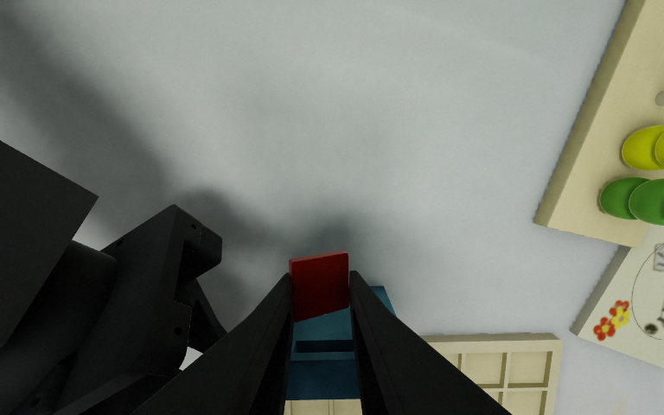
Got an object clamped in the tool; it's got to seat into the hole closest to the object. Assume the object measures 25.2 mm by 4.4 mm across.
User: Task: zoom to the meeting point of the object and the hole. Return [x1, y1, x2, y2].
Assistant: [260, 250, 420, 410]
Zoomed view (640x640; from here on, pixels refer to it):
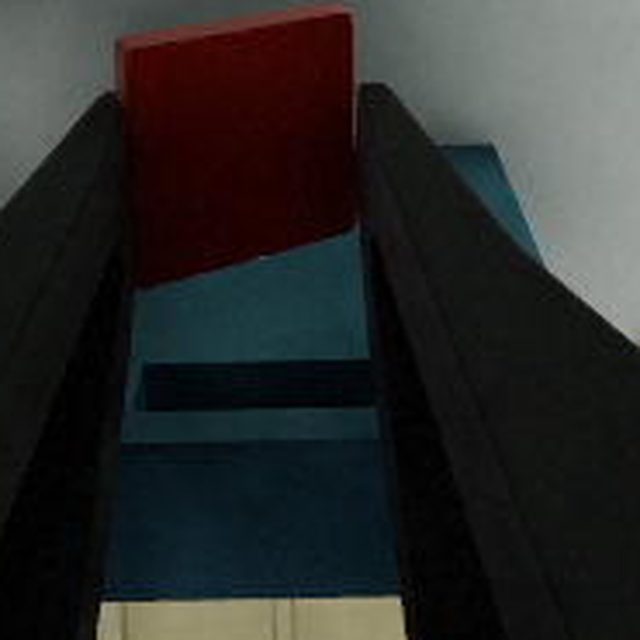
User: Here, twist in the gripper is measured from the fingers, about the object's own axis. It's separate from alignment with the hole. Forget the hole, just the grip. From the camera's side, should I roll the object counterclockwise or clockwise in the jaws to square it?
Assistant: clockwise
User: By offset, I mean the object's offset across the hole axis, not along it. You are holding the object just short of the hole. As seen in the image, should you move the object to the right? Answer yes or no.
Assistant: Yes
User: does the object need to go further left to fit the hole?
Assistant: no
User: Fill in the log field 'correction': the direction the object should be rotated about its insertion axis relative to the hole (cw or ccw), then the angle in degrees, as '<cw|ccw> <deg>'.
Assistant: cw 26
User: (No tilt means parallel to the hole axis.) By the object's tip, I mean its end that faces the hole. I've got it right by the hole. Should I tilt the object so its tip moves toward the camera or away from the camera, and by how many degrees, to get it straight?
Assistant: Tip away from the camera, 2°
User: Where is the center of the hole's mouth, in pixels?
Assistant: (264, 384)
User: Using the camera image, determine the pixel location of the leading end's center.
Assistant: (244, 252)
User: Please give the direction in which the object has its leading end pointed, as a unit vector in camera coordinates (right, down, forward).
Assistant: [0.02, 0.99, 0.13]
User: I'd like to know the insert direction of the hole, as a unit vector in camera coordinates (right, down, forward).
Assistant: [0.03, 0.99, 0.16]
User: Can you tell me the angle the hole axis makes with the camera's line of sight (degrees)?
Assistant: 51
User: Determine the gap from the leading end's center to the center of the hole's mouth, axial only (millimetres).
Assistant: 16
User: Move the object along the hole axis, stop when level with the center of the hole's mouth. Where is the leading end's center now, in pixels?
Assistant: (250, 387)
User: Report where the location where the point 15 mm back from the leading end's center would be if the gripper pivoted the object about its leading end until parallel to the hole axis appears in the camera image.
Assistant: (239, 120)
